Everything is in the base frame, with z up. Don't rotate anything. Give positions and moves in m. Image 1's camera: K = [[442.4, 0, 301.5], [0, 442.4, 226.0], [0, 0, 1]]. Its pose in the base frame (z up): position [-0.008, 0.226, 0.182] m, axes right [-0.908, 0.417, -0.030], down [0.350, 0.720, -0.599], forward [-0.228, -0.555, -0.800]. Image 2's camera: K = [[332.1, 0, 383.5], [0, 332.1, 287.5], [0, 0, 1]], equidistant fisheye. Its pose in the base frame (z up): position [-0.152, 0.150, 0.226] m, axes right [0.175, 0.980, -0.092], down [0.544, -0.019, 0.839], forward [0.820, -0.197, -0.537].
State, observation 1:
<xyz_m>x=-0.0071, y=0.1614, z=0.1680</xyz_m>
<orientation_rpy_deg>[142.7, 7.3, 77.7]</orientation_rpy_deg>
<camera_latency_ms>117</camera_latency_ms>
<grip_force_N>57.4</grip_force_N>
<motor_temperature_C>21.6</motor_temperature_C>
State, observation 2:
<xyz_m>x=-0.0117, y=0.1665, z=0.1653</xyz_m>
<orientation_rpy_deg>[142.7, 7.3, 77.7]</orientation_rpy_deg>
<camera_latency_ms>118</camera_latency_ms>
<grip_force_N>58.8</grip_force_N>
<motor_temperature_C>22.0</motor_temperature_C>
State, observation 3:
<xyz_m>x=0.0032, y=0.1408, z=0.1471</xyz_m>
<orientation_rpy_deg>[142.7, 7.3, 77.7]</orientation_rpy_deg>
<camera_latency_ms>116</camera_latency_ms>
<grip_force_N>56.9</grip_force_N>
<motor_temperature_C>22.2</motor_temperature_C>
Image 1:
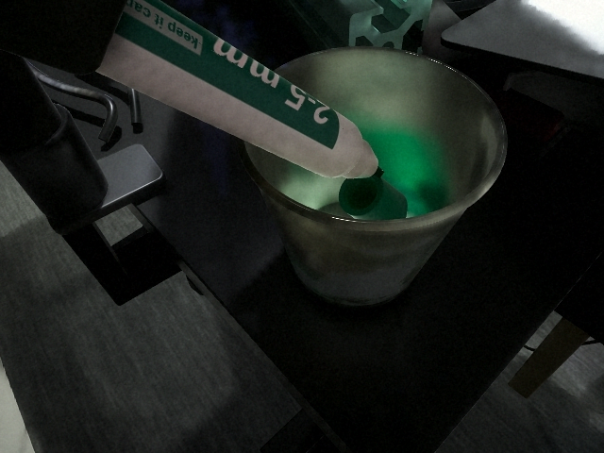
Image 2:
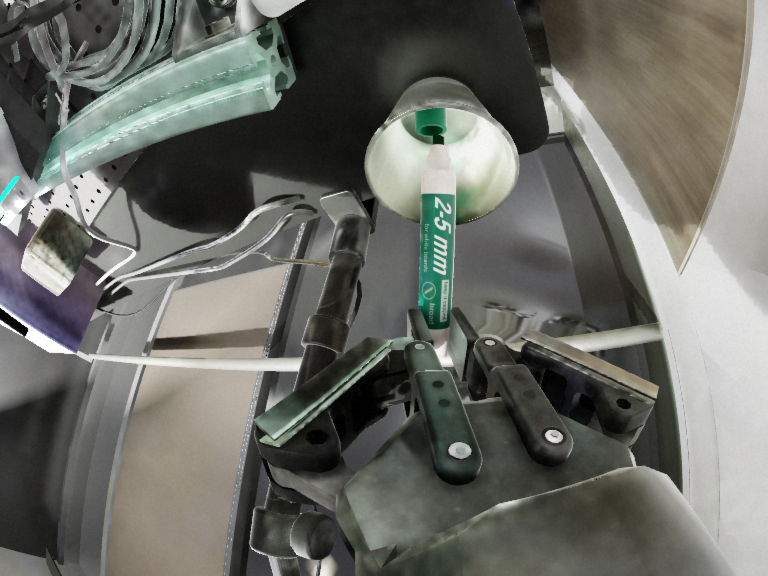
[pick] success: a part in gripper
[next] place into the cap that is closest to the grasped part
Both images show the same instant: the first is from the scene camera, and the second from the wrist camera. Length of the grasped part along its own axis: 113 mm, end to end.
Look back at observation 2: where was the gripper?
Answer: x=-0.0117, y=0.1665, z=0.1653

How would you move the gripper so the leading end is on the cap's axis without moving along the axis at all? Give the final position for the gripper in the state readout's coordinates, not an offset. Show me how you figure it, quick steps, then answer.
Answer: Now at x=0.0032, y=0.1408, z=0.1471
Move by x=0.0078, y=-0.0031, z=-0.0054
x: 0.0032 + 0.0078 = 0.0110
y: 0.1408 - 0.0031 = 0.1377
z: 0.1471 - 0.0054 = 0.1417
Final answer: x=0.0110, y=0.1377, z=0.1417

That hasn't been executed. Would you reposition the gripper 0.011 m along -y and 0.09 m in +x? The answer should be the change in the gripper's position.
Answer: x=0.0900, y=-0.0110, z=0.0000
